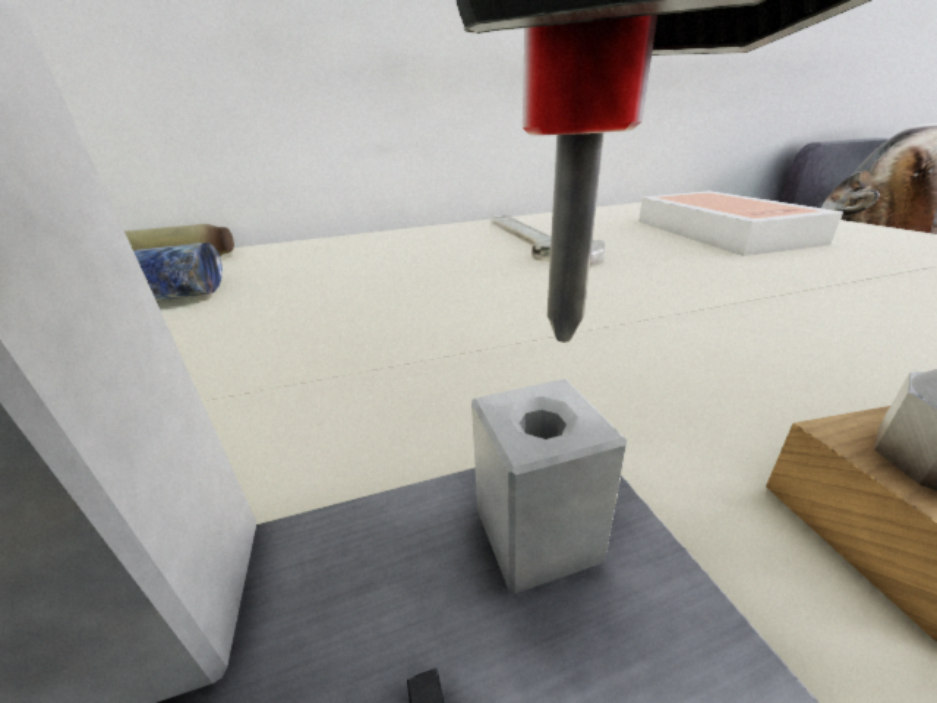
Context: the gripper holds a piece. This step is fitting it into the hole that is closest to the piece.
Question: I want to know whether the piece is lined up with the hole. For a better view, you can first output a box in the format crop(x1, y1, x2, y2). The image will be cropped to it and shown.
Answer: crop(420, 150, 750, 480)
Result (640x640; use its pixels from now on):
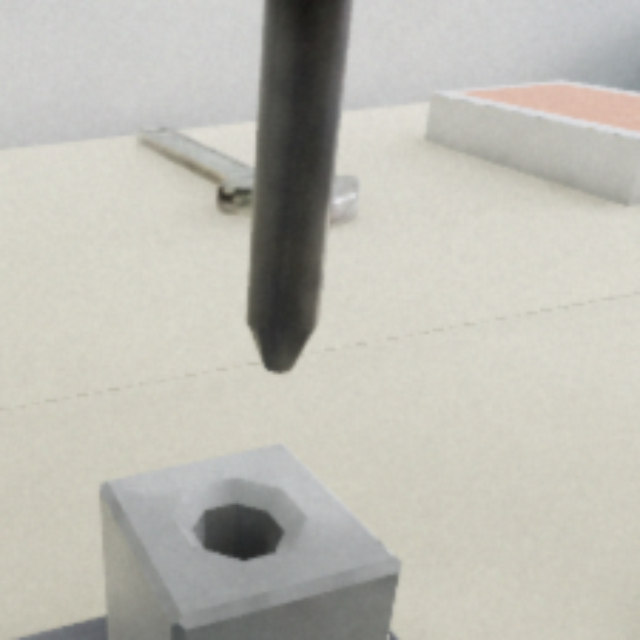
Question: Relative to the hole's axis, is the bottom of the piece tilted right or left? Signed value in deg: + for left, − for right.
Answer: 0
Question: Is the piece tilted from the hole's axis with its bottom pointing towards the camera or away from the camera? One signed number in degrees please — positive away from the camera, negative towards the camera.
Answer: 1
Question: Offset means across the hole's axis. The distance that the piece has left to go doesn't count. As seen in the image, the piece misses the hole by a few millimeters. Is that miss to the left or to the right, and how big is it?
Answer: To the right, 3 mm
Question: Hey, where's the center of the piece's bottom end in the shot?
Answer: (278, 368)
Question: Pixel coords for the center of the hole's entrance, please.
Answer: (238, 516)
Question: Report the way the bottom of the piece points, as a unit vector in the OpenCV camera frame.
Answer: [0.05, 0.87, 0.49]
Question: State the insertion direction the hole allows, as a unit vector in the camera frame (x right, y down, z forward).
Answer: [0.05, 0.88, 0.48]
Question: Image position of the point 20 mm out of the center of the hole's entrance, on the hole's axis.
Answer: (247, 344)
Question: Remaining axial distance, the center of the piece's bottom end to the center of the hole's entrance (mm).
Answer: 17 mm
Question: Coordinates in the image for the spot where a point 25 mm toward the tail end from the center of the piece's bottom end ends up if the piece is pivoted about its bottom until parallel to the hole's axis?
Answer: (298, 84)
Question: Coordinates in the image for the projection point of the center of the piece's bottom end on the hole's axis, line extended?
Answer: (245, 368)
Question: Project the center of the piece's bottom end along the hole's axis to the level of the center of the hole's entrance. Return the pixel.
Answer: (267, 516)
